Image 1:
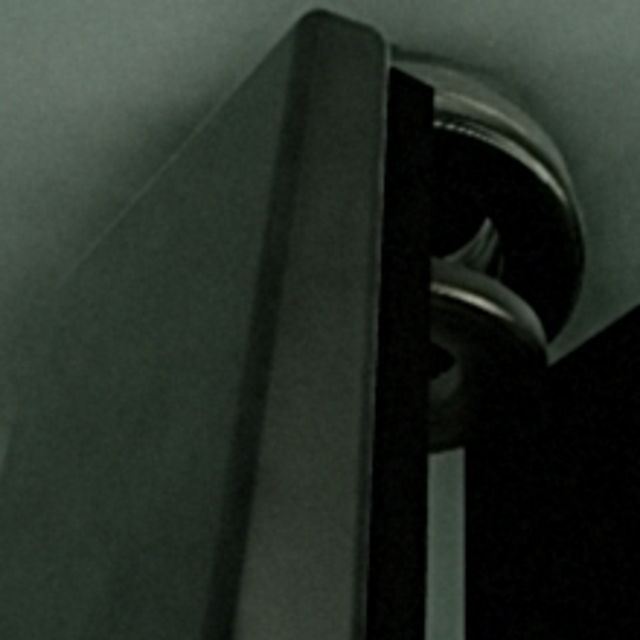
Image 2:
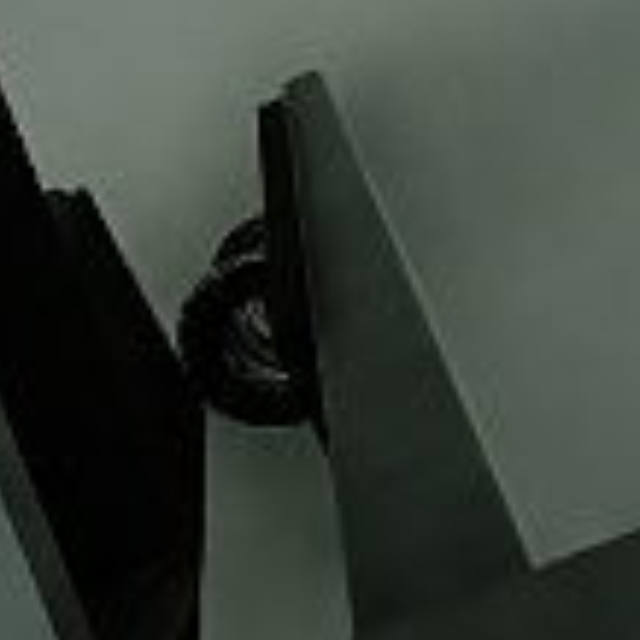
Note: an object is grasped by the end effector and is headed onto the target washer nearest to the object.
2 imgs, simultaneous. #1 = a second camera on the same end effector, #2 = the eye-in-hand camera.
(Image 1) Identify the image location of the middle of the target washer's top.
(410, 261)

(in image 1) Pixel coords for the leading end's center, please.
(362, 342)

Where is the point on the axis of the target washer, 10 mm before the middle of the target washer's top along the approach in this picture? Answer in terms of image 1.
(397, 393)

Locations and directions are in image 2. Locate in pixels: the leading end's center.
(271, 335)

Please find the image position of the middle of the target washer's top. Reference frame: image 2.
(290, 301)

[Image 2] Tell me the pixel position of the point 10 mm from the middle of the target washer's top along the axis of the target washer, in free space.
(261, 325)

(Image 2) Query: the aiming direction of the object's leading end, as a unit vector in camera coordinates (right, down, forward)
[0.01, -0.33, 0.94]

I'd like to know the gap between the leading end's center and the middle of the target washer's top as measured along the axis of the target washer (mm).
5.4

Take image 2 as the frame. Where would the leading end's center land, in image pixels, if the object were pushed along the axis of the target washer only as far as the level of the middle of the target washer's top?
(286, 322)

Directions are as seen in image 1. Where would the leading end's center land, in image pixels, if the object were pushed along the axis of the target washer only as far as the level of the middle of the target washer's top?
(371, 273)

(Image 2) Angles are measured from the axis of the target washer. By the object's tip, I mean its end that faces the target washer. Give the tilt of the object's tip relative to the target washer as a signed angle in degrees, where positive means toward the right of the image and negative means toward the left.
-19°

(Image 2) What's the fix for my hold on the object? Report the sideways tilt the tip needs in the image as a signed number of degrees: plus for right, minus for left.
19°

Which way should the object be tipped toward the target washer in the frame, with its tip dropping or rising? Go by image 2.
dropping

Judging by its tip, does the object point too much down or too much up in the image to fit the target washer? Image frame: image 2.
up

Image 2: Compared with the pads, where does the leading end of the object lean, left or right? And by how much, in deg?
Hard to tell from this view: somewhere between 14° left and 59° right. A closer look or another angle would help.

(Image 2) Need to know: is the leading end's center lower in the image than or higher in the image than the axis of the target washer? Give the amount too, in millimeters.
2.4 mm lower

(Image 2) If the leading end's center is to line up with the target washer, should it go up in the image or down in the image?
up
